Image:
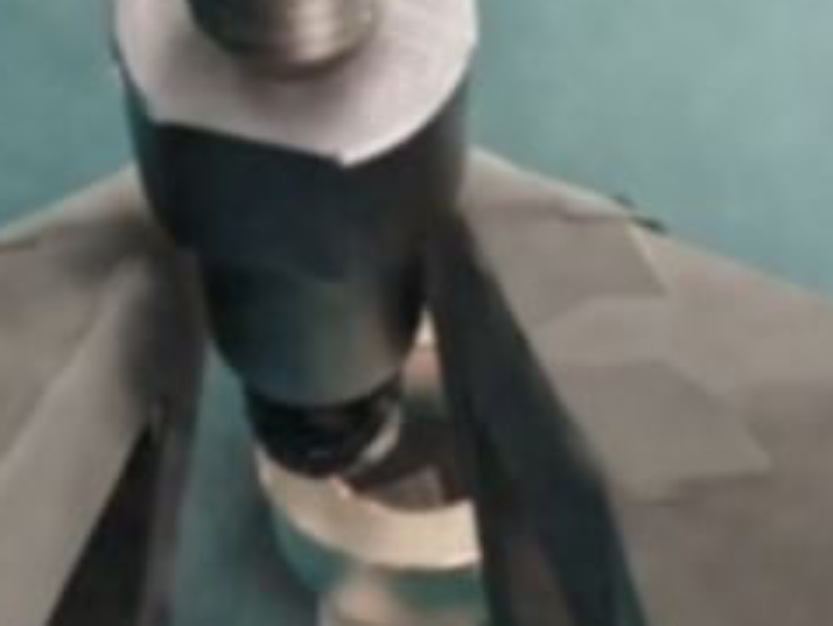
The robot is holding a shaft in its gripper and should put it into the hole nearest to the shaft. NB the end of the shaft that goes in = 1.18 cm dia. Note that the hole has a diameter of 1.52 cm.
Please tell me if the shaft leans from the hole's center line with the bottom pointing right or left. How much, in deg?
Left, 3 deg

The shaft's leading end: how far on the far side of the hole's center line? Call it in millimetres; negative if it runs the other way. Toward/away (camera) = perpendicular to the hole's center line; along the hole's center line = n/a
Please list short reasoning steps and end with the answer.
Bottom at [326, 417], hole at [419, 426]
Gap along the axis ≈ 3.3 mm
Pushed straight in, it lands at [331, 441]
Its miss has a component of 1.5 px towards the camera
Scale that way ≈ 10.81 px/mm
Offset = 1.5 / 10.81 = 0.1 mm
So: -0.1

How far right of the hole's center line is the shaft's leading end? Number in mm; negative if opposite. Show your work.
Bottom at [326, 417], hole at [419, 426]
Gap along the axis ≈ 3.3 mm
Pushed straight in, it lands at [331, 441]
Its miss has a component of 89.7 px left
Scale that way ≈ 13.02 px/mm
Offset = 89.7 / 13.02 = 6.9 mm
So: -6.9

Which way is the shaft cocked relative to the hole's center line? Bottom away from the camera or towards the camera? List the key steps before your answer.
If it were straight, the shaft would be seen about 34° from end-on
It's seen about 24° from end-on
Its back end leans 34 - 24 = 10° towards the camera, so its bottom points away from the camera
So: Away
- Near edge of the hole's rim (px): [433, 510]
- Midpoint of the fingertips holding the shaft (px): [312, 208]
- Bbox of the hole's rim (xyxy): [320, 346, 518, 510]
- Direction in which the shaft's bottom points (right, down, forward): [0.00, 0.42, 0.91]
